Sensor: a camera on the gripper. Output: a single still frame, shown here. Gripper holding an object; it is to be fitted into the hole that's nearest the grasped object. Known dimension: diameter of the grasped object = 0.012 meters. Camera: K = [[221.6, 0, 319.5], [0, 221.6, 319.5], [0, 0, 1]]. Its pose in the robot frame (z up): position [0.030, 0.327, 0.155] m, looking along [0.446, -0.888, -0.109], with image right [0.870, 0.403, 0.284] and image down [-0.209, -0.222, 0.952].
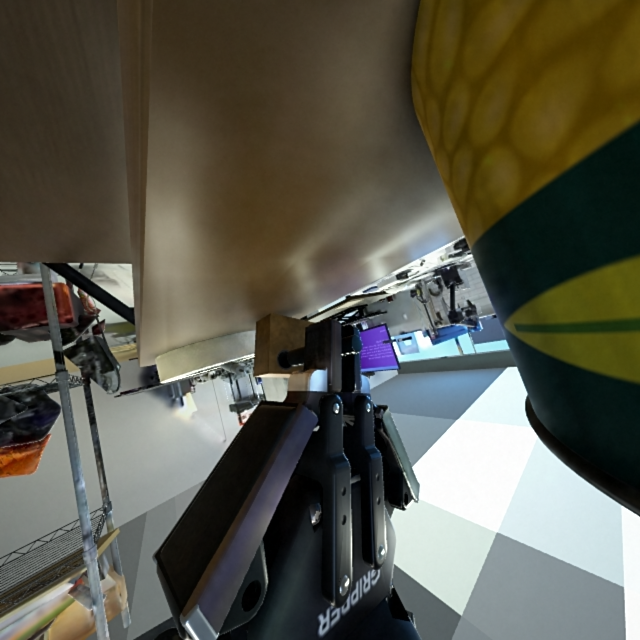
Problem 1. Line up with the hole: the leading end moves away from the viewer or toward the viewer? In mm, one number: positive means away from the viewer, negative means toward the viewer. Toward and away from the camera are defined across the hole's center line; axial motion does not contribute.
+7.6
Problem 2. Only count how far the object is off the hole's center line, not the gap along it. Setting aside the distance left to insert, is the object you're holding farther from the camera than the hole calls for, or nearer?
Nearer
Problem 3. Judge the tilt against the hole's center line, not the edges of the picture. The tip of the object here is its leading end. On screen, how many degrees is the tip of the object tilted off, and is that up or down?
2°, up
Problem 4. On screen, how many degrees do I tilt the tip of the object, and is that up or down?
2°, down
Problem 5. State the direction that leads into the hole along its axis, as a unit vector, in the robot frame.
[-0.30, -0.95, 0.00]
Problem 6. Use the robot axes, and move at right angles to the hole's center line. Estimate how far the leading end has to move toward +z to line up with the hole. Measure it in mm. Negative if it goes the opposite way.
-0.1
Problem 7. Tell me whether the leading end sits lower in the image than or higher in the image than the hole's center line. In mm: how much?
0.3 mm lower
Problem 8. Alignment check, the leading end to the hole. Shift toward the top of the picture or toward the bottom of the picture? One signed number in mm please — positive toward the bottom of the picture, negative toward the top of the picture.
-0.3
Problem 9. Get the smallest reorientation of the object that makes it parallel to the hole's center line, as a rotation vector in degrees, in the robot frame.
[-2, 1, 3]
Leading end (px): (293, 357)
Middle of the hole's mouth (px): (285, 359)
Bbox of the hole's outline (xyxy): [278, 351, 293, 368]
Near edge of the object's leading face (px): (287, 359)
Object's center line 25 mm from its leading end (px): (318, 352)
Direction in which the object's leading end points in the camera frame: [-0.69, 0.25, 0.68]
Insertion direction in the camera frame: [-0.65, 0.27, 0.71]
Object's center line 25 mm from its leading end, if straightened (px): (317, 351)
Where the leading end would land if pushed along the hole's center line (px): (277, 362)
